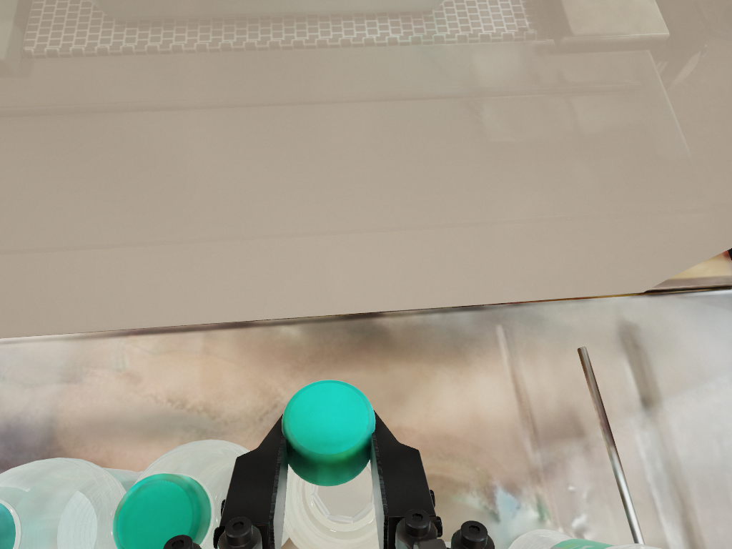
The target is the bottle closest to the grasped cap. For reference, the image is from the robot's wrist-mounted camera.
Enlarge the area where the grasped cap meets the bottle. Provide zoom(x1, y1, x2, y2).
zoom(230, 319, 460, 549)
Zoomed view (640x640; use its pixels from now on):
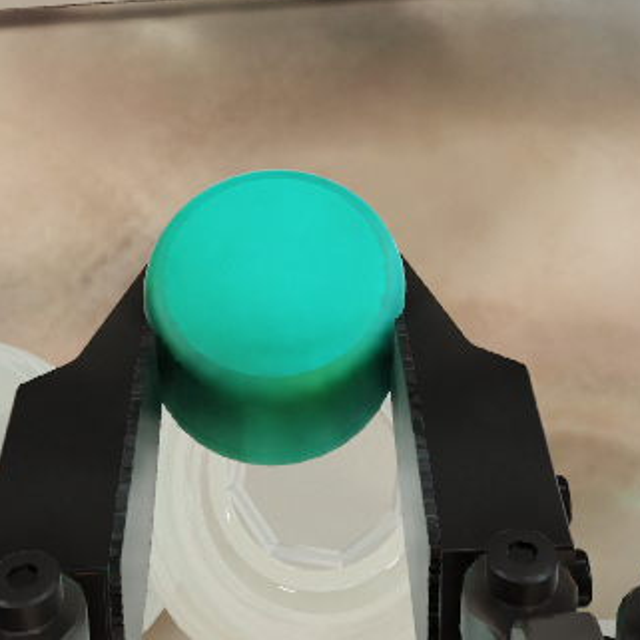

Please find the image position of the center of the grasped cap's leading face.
(275, 344)

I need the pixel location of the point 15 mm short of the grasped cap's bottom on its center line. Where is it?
(275, 284)

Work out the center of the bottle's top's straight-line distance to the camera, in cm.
20.5 cm

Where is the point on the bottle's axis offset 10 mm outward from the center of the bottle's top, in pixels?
(321, 462)

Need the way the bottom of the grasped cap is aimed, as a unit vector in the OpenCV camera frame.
[-0.05, 0.71, 0.71]

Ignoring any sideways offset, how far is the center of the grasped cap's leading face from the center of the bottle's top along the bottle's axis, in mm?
Can't tell exactly from nearly end-on: roughly 3 to 25 mm. A look from the side would help.

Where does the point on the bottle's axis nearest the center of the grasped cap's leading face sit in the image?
(321, 461)

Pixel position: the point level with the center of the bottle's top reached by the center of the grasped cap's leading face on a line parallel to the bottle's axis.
(278, 356)

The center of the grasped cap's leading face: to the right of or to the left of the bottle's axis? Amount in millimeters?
left, 6 mm

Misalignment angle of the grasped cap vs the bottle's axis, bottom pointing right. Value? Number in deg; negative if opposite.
-0.9

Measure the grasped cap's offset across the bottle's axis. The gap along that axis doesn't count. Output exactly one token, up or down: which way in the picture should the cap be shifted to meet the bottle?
down

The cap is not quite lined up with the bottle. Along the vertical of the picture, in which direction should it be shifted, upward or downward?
Downward

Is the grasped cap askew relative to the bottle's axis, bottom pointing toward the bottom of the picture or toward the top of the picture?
down

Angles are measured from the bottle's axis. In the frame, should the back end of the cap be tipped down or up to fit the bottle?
down
